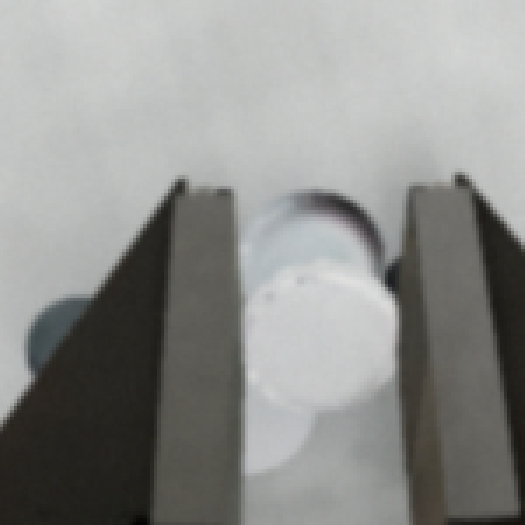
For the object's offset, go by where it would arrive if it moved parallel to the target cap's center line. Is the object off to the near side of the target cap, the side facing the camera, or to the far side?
far
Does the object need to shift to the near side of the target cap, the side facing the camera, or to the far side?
near
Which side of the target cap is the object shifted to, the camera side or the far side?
The far side, 2.0 mm.
